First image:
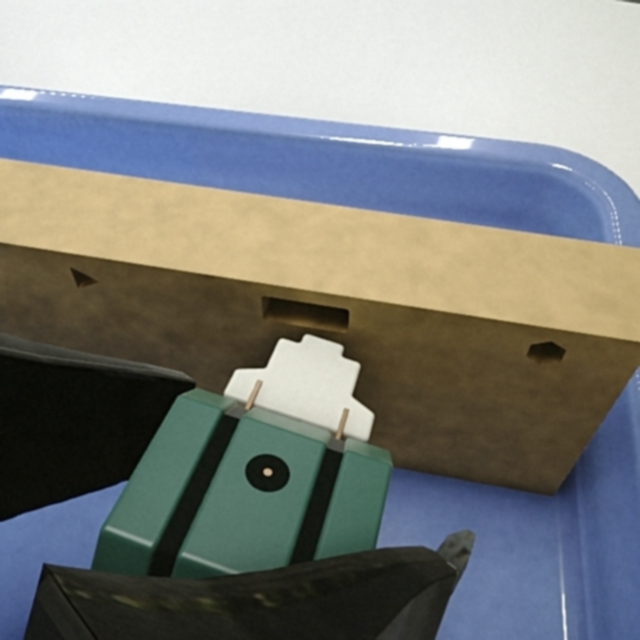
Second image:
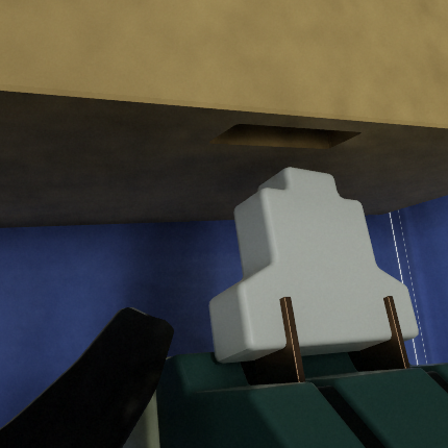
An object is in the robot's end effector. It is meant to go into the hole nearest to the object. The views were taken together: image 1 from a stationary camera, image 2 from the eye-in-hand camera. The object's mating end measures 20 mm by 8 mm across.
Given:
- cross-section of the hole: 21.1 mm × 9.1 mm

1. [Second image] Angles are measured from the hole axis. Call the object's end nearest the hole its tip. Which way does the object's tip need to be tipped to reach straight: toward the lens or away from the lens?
Toward the lens, by 12°.
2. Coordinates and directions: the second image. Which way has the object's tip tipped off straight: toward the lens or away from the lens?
Away from the lens, by 12°.
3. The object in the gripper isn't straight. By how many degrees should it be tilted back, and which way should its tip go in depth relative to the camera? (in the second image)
12°, tip toward the camera
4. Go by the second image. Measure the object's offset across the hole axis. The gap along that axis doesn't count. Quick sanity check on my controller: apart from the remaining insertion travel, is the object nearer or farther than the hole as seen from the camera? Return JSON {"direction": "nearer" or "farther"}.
{"direction": "farther"}
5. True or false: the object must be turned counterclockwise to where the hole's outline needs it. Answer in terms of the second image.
True
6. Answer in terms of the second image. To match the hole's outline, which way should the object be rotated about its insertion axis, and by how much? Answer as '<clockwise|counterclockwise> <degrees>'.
counterclockwise 8
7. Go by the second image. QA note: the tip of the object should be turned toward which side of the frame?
Right
